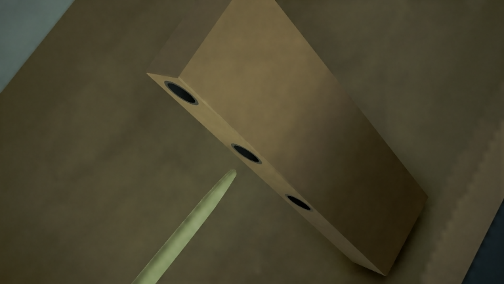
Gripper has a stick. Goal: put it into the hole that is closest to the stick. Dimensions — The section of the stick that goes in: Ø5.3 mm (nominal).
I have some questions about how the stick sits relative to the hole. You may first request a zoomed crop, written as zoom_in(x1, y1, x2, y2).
zoom_in(170, 120, 300, 250)
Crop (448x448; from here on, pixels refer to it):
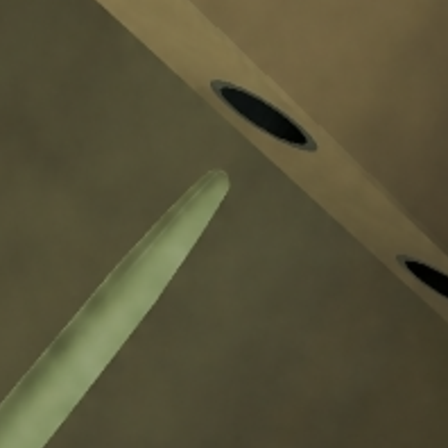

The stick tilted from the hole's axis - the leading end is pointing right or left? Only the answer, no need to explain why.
right

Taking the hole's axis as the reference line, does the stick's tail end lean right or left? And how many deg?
left, 6°

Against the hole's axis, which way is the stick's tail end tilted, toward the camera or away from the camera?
toward

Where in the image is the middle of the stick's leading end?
(222, 174)

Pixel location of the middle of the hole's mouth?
(263, 116)

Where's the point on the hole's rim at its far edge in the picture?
(257, 125)

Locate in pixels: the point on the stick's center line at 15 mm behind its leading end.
(137, 280)

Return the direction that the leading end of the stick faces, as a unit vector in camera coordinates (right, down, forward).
[0.55, -0.66, 0.51]

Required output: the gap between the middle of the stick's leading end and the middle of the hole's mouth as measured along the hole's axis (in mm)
8 mm

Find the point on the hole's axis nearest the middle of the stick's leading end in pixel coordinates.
(222, 180)

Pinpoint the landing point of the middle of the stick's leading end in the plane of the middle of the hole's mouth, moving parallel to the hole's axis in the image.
(264, 109)
